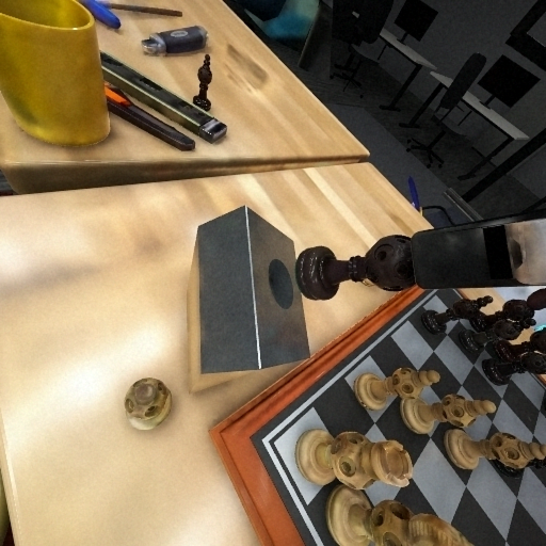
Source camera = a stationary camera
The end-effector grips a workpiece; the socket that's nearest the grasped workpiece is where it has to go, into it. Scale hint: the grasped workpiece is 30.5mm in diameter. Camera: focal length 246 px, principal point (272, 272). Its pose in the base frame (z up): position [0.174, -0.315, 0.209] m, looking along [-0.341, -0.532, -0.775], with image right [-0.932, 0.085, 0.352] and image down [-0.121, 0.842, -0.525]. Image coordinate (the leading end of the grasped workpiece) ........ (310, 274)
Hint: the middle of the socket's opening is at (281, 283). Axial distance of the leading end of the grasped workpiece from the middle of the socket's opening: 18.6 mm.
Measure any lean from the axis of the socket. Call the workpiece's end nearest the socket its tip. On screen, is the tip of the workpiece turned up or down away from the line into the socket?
up

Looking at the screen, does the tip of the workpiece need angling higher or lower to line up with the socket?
Lower

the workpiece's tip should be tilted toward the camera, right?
yes

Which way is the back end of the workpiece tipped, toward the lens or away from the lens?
Toward the lens

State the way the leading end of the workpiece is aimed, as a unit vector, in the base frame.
[0.41, -0.34, -0.84]

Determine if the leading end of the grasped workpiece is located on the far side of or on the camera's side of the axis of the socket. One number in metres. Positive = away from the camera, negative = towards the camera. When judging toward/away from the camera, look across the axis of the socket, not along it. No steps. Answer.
0.002

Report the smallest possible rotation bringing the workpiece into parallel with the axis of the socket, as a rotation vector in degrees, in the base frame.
[10, -12, 10]

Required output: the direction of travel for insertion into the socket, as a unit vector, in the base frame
[0.62, -0.11, -0.78]
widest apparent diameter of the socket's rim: 52 px
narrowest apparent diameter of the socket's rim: 22 px
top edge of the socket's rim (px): (275, 258)
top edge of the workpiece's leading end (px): (306, 248)
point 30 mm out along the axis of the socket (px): (329, 271)
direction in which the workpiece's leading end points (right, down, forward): [-0.71, 0.10, 0.70]
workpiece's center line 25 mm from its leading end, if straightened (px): (354, 263)
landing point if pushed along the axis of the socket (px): (282, 281)
